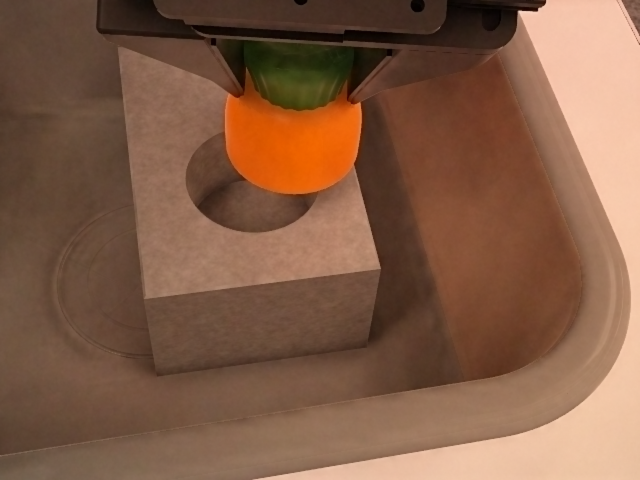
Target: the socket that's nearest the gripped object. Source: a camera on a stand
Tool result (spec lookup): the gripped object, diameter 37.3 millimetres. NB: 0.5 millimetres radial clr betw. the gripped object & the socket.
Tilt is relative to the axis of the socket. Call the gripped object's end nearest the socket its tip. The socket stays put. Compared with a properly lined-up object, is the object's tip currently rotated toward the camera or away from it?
The tip is rotated 5° toward the camera.

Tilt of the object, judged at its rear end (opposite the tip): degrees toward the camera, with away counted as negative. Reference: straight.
-5°

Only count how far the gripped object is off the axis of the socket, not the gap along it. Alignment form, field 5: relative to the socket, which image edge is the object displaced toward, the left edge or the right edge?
Right edge

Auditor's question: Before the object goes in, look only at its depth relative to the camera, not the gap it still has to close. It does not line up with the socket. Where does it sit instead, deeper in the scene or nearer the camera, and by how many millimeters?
Deeper in the scene, 4.7 mm

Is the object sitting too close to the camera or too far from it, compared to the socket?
Too far
